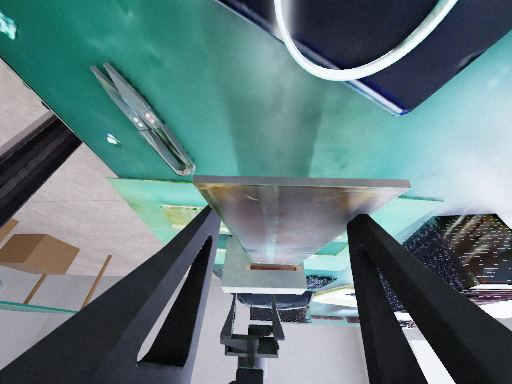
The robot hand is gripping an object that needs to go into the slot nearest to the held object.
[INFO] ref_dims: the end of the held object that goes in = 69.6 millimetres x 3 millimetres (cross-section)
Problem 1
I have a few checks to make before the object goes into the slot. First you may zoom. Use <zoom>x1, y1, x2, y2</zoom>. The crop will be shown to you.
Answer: <zoom>180, 160, 370, 350</zoom>
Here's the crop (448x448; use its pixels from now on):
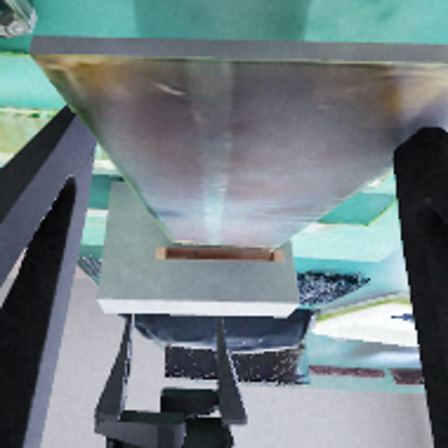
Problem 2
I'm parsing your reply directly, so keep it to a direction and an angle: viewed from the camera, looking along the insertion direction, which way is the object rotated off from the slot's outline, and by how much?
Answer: clockwise 3°
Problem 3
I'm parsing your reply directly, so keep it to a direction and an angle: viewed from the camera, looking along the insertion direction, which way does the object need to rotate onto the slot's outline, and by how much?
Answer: counterclockwise 3°
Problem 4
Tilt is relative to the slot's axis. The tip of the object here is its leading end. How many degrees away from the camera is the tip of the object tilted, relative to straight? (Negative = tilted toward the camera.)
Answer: 12°
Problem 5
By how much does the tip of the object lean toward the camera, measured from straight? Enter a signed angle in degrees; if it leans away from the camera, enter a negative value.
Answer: -12°
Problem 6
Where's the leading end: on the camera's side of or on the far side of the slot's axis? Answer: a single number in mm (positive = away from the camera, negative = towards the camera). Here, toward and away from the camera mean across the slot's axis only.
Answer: 6.9
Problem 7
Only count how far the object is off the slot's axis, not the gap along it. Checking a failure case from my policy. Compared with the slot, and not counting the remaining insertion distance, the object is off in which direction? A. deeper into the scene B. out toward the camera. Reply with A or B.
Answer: A
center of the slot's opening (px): (219, 254)
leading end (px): (223, 243)
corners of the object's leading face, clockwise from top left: (172, 237), (275, 244), (275, 248), (171, 242)
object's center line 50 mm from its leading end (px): (225, 234)
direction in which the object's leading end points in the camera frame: [0.06, 0.44, 0.90]
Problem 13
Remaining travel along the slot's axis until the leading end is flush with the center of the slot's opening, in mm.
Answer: Unclear at this size: roughly 0 to 9 mm. A closer look would settle it.
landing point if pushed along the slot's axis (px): (222, 244)
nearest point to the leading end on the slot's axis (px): (220, 253)
